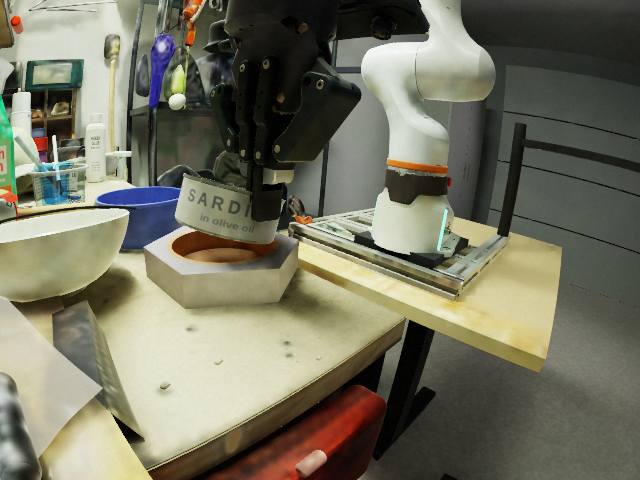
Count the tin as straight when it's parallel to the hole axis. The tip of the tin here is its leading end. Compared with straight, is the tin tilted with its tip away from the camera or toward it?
It's tilted with its tip toward the camera.
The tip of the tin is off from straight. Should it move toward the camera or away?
away
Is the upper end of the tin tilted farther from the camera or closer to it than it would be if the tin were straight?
farther
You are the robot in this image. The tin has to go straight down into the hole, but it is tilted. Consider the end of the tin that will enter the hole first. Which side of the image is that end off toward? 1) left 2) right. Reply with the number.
1
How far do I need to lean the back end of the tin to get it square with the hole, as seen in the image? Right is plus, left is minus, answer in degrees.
-14°
